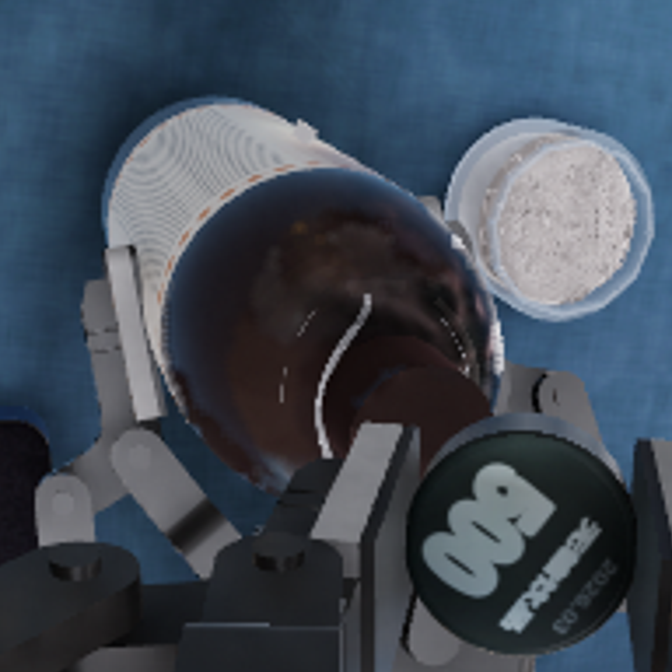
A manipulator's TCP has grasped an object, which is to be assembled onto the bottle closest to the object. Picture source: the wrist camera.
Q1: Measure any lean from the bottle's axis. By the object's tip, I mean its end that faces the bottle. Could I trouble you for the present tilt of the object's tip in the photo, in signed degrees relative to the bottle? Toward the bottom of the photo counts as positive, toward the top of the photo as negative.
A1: +13°
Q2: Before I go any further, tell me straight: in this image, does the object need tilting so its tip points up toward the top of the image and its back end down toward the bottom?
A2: Yes
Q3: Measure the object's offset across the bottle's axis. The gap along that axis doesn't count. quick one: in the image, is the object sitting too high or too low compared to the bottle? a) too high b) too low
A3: a
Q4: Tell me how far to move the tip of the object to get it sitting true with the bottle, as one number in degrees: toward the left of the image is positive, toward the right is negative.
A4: 24°
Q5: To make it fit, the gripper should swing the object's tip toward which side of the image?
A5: Left
